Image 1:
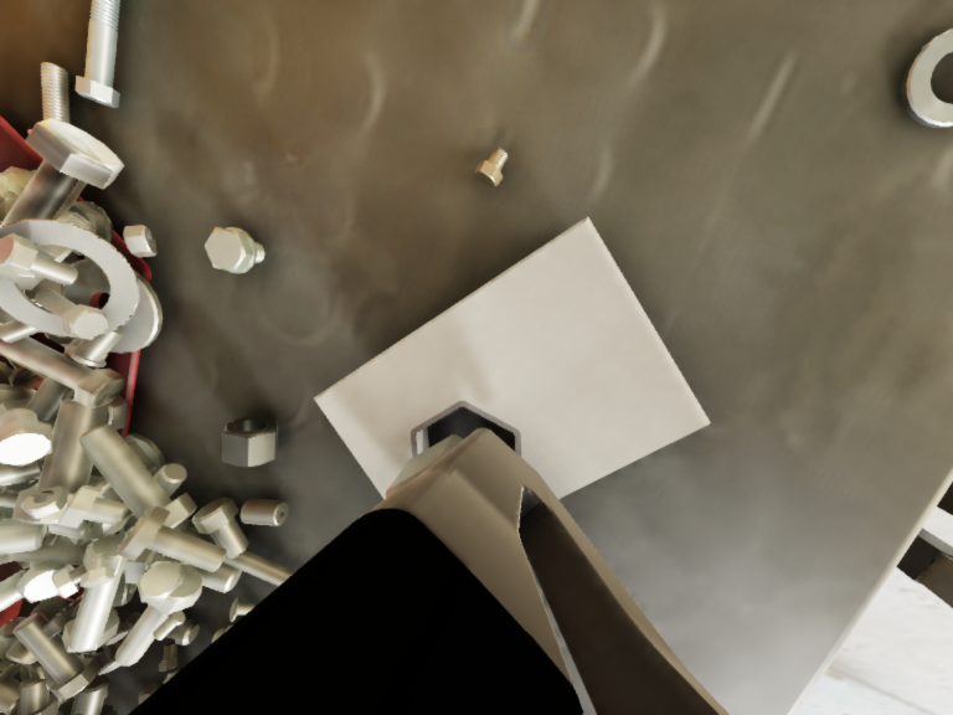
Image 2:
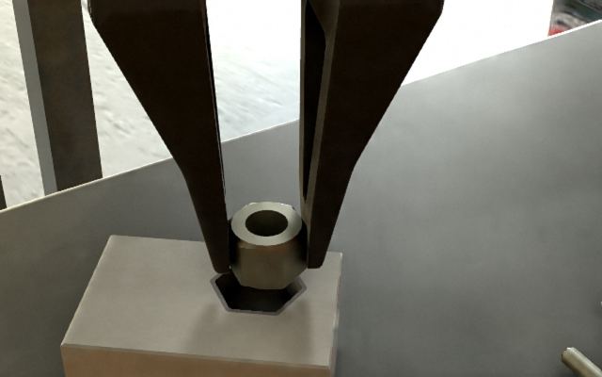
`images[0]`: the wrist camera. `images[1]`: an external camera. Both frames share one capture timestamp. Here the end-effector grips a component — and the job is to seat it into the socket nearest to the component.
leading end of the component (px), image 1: [458, 484]
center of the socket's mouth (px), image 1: [466, 460]
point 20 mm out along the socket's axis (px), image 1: [443, 523]
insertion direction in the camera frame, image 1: [0.14, -0.19, 0.97]
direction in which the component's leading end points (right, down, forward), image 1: [0.15, -0.17, 0.98]
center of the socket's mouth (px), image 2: [258, 284]
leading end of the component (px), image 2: [267, 266]
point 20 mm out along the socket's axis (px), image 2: [257, 218]
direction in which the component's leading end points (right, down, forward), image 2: [-0.01, 0.81, 0.58]
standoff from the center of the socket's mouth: 5 mm
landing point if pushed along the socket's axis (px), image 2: [267, 280]
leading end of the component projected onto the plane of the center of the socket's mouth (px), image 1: [462, 472]
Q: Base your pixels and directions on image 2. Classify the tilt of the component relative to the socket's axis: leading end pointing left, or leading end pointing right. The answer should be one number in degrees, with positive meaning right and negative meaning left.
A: +1
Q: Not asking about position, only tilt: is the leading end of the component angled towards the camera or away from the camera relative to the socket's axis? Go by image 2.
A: away
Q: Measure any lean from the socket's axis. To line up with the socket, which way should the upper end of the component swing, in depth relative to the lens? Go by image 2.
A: Away from the lens
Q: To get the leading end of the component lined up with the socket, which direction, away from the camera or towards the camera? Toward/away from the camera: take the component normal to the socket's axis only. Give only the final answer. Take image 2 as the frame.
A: towards
